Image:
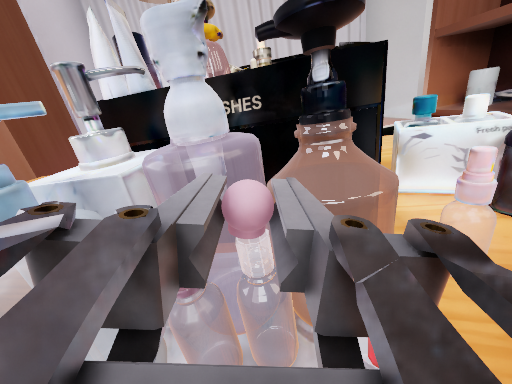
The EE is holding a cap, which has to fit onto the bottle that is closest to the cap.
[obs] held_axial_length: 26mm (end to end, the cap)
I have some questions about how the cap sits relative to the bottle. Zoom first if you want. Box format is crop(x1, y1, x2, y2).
crop(200, 150, 300, 250)
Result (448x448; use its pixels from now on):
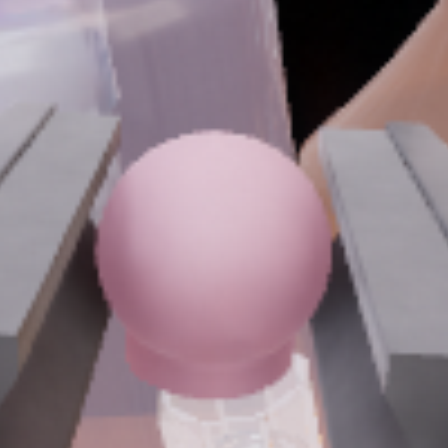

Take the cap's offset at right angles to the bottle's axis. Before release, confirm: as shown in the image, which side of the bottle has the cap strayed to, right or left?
Left

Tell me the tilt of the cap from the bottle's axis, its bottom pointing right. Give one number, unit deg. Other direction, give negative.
-13

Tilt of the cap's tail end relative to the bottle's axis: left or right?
right

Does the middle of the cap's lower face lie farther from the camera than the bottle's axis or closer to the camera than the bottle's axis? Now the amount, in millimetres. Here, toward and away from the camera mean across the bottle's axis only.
0 mm

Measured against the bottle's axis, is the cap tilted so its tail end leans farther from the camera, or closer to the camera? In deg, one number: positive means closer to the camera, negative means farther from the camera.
3

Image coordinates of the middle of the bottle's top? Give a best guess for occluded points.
(233, 379)

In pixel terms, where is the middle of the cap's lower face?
(208, 350)

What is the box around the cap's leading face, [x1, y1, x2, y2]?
[123, 306, 293, 401]

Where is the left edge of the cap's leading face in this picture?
(123, 352)

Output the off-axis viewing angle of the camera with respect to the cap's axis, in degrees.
56°

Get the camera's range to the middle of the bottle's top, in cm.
11.6 cm

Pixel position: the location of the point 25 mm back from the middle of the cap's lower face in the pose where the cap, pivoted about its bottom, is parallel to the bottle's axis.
(165, 147)

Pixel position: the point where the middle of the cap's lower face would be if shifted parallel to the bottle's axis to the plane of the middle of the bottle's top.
(215, 381)
